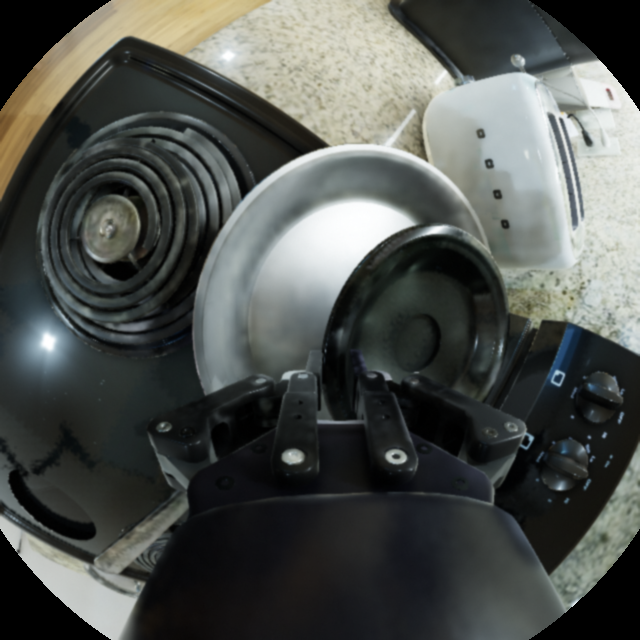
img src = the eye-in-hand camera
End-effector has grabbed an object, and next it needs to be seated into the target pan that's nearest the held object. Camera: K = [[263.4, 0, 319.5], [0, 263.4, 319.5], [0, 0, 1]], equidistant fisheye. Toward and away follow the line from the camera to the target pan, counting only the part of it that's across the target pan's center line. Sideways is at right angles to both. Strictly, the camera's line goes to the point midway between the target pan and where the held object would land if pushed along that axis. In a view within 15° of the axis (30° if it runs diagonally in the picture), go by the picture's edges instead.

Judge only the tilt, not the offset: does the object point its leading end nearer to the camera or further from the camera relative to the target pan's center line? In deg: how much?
further, 6°
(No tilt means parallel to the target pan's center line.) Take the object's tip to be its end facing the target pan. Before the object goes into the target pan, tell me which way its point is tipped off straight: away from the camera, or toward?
Away
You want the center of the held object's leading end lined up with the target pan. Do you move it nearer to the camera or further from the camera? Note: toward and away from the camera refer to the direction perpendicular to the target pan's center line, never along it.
nearer
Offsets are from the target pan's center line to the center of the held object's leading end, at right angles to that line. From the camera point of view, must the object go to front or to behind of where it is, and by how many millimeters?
To front, 15.8 mm
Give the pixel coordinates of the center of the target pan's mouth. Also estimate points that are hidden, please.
(392, 332)
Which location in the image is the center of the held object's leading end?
(415, 342)
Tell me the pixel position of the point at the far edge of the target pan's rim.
(473, 369)
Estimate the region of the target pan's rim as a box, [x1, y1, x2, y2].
[199, 148, 490, 472]
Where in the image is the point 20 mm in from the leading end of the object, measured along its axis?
(429, 349)
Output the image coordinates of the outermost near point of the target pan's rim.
(212, 255)
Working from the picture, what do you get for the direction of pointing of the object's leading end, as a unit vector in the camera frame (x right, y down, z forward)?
[-0.27, -0.20, 0.94]
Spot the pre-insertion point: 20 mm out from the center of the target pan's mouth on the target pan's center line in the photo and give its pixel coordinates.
(407, 339)
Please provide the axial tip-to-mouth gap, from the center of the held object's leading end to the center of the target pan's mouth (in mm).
15.0 mm
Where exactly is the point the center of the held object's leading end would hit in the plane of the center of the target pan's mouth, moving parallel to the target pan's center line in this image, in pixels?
(404, 337)
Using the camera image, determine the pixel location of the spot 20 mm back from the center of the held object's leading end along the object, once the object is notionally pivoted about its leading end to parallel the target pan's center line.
(431, 350)
